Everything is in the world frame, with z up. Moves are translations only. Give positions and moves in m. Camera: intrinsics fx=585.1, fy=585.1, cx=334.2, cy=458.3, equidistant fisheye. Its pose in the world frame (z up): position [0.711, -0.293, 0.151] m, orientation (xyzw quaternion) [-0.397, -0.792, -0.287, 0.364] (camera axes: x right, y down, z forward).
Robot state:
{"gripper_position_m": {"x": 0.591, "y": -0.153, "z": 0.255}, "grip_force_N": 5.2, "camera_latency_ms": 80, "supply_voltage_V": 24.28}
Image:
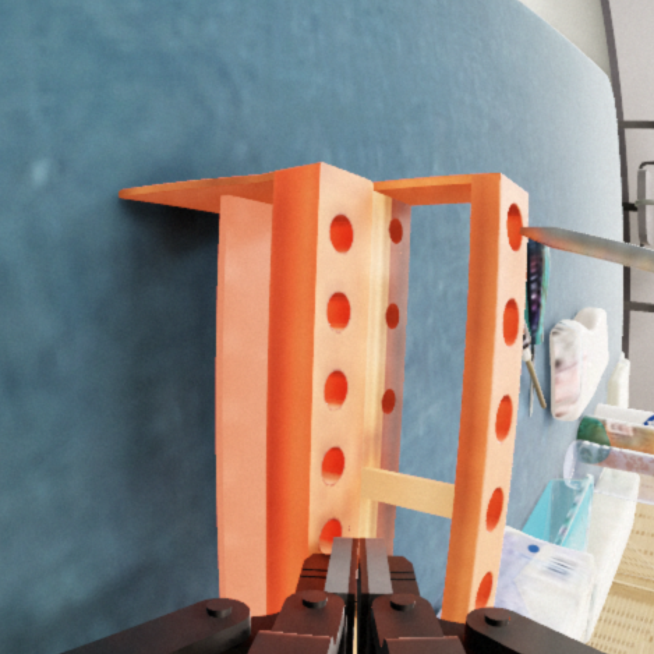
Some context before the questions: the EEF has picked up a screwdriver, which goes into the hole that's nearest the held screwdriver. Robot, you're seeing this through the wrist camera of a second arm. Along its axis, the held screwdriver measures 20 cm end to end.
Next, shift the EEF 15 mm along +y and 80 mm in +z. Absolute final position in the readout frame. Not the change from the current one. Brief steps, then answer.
Now at {"x": 0.591, "y": -0.153, "z": 0.255}
Move by {"x": 0.000, "y": 0.015, "z": 0.080}
x: 0.591 + 0.000 = 0.591
y: -0.153 + 0.015 = -0.138
z: 0.255 + 0.080 = 0.335
Answer: {"x": 0.591, "y": -0.138, "z": 0.335}
